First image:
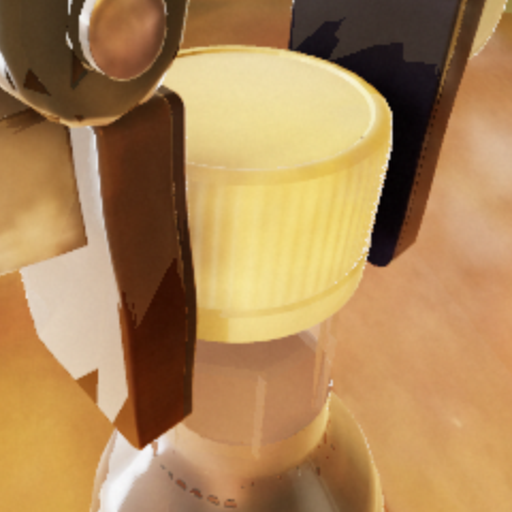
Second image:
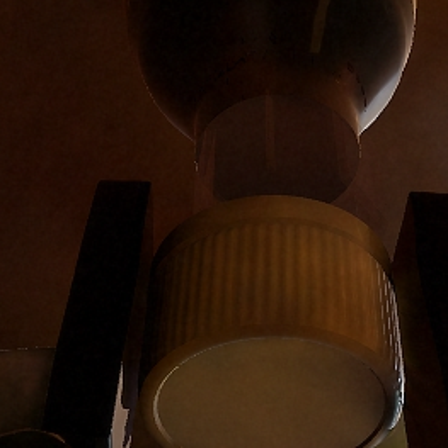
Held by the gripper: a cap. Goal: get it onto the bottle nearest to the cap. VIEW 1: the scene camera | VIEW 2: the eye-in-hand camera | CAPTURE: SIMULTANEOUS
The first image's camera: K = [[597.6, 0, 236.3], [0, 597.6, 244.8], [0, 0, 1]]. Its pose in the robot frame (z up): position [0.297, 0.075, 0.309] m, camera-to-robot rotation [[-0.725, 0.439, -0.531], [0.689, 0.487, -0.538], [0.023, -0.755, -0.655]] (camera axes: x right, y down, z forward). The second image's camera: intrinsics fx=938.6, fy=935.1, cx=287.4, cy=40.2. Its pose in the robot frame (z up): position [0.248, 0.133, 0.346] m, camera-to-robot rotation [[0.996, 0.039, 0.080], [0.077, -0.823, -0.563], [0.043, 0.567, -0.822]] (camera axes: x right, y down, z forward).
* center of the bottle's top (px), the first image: (236, 292)
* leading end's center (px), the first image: (232, 244)
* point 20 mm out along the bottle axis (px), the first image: (240, 159)
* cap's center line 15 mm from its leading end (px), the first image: (235, 139)
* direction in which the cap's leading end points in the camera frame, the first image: [-0.02, 0.77, 0.63]
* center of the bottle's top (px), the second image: (287, 239)
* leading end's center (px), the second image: (271, 281)
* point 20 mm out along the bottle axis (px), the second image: (295, 361)
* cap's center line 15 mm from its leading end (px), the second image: (272, 377)
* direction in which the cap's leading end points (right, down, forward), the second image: [-0.02, -0.58, 0.81]
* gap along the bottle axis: 4.8 mm
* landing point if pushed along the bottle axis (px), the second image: (270, 255)
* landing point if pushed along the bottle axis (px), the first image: (231, 271)

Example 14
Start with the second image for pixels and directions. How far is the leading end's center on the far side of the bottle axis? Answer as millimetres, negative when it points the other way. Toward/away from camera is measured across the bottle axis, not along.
3.0

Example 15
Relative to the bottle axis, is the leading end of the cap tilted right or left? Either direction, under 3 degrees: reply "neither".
neither

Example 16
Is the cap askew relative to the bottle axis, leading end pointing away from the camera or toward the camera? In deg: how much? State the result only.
1 degree toward

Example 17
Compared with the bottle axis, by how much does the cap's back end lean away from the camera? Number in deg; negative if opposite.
1

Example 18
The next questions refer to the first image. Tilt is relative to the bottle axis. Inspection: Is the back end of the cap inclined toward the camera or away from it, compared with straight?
The back end is inclined 2° away from the camera.

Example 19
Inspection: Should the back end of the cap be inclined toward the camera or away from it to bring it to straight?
The back end should be inclined 2° toward the camera.
